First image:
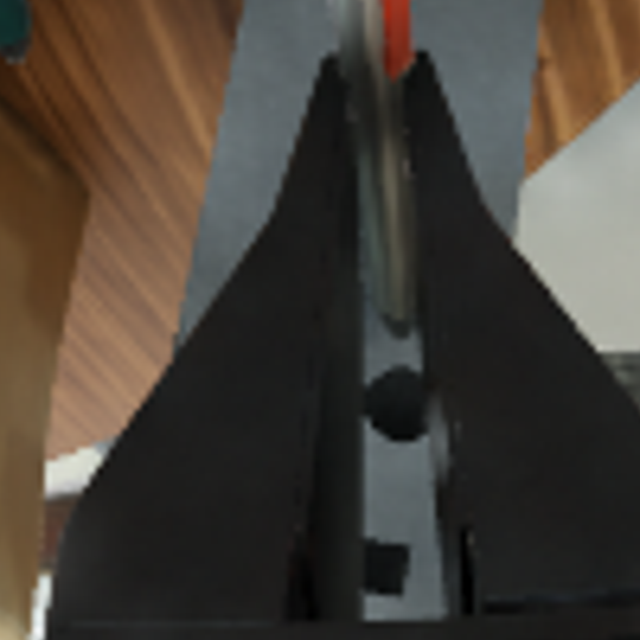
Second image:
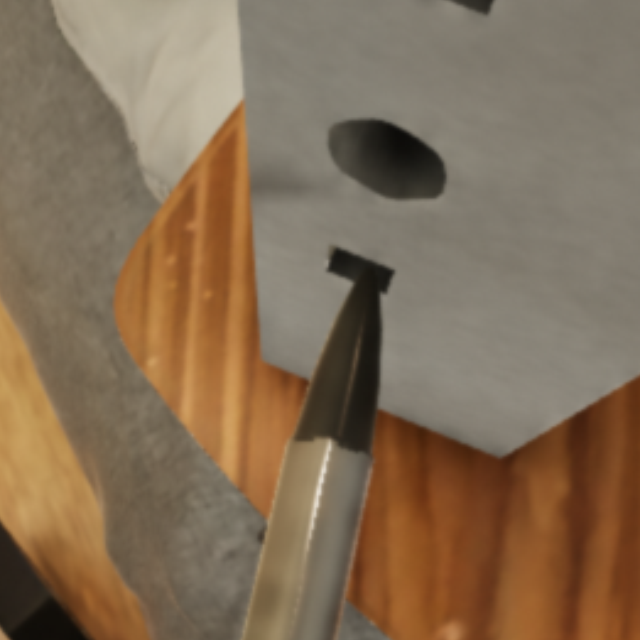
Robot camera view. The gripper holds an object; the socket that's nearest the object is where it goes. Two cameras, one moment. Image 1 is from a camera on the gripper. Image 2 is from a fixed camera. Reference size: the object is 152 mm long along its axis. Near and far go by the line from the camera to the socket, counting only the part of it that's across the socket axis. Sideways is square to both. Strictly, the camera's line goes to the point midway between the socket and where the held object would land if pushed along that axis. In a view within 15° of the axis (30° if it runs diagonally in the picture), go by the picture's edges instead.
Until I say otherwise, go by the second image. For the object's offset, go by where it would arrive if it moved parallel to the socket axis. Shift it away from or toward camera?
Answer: Toward
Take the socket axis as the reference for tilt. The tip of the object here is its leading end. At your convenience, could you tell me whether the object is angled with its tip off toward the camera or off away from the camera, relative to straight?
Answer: Away
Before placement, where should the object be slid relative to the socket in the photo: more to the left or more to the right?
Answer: It should be slid more to the left.
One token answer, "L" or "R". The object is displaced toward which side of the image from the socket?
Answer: R
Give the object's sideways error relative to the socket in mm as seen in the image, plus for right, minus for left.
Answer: +2.6 mm
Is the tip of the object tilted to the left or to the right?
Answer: The tip is tilted to the left.
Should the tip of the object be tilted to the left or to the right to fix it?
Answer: The tip should be tilted to the right.
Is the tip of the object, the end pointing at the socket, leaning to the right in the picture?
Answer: No
